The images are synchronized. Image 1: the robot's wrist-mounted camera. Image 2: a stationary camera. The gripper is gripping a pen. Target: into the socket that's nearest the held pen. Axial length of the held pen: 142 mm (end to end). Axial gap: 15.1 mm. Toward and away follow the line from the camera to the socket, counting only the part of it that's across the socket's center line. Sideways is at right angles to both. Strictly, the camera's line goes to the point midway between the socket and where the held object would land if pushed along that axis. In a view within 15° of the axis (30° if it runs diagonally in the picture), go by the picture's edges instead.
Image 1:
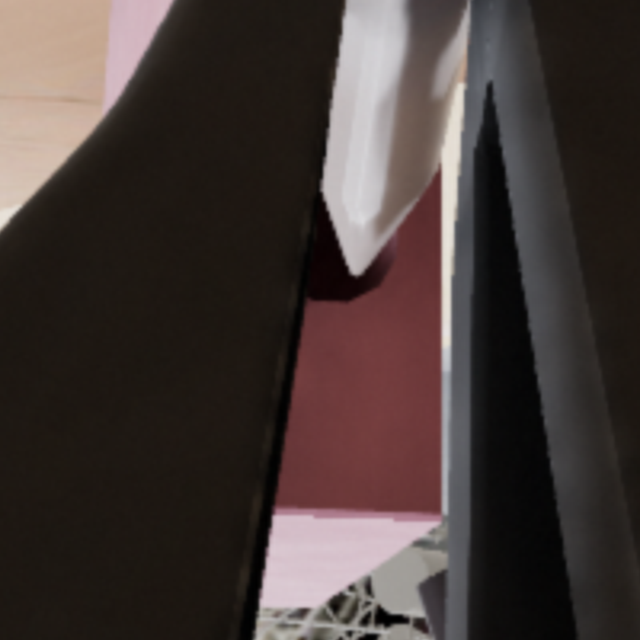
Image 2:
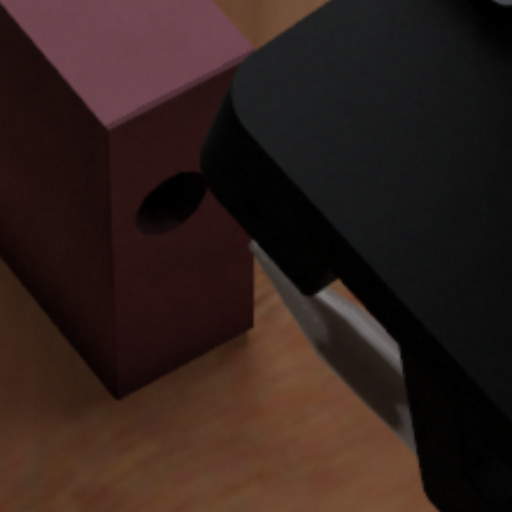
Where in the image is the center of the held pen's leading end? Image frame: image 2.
(251, 243)

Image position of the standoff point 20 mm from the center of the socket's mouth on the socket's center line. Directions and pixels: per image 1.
(398, 147)

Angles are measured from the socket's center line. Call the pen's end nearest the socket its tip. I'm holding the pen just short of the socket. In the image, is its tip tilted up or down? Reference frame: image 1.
Down

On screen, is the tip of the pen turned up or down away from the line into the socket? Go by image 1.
down

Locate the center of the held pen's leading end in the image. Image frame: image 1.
(356, 269)

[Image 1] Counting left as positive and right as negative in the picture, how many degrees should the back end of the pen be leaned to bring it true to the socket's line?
-9°

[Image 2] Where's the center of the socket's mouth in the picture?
(171, 203)

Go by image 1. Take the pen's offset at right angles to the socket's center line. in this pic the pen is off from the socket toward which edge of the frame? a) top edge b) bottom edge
b

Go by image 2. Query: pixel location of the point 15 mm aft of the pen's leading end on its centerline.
(336, 328)

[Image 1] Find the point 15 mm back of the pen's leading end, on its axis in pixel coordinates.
(375, 160)

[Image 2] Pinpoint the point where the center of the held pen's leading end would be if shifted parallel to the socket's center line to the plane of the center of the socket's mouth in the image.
(181, 161)

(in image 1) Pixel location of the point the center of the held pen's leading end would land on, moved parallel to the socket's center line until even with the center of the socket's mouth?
(307, 326)

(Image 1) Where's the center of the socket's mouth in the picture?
(330, 233)

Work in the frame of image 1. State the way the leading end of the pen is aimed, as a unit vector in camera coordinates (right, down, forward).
[-0.13, 0.62, 0.77]

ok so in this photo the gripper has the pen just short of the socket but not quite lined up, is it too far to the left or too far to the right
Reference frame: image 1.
too far to the left

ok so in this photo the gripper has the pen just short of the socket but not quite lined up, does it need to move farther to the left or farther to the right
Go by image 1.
farther to the right

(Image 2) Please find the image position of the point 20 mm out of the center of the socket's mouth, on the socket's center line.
(262, 312)

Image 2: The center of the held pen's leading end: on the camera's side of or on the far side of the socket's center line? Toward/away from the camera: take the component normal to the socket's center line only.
Camera's side
